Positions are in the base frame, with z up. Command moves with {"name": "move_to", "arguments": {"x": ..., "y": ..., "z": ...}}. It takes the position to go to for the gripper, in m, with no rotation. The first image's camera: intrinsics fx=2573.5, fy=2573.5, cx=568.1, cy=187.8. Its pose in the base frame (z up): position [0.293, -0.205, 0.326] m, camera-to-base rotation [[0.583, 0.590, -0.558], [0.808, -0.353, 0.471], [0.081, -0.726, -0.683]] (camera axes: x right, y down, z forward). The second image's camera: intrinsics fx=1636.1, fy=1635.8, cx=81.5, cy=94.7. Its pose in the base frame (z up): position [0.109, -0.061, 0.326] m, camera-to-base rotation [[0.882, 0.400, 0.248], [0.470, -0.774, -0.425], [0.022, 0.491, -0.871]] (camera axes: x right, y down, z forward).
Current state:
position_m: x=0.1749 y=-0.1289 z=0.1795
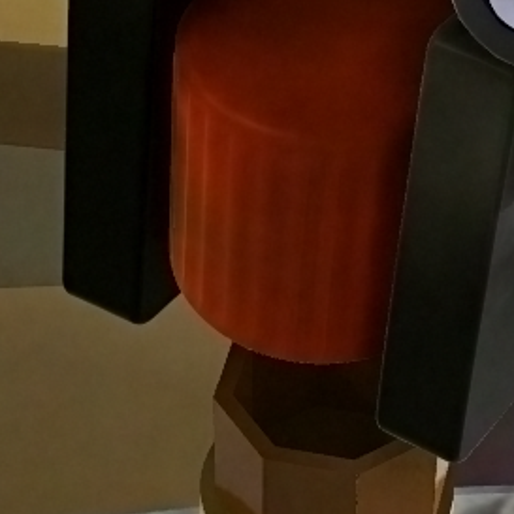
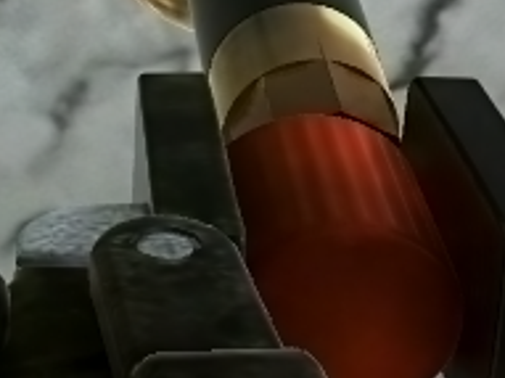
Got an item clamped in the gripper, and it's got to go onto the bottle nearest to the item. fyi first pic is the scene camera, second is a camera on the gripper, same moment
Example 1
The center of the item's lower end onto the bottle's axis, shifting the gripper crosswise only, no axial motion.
{"name": "move_to", "arguments": {"x": 0.1799, "y": -0.1304, "z": 0.1795}}
